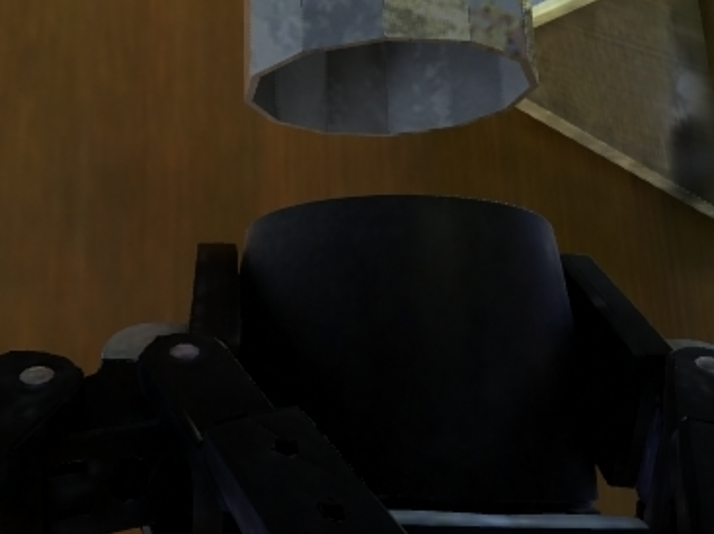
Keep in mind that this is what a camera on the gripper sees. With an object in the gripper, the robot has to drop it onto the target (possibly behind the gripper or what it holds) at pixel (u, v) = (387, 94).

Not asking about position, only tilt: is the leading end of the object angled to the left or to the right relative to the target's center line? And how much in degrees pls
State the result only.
right, 1 degree

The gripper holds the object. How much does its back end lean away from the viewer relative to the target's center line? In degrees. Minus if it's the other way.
-1

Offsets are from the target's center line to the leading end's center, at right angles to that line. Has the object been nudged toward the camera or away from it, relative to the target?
Away from it
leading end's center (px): (395, 230)
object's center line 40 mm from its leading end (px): (402, 478)
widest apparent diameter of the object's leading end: 305 px
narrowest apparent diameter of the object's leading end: 67 px
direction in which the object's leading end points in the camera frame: [0.03, -0.95, 0.30]
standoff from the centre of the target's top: 23.2 mm
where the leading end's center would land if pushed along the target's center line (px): (388, 103)
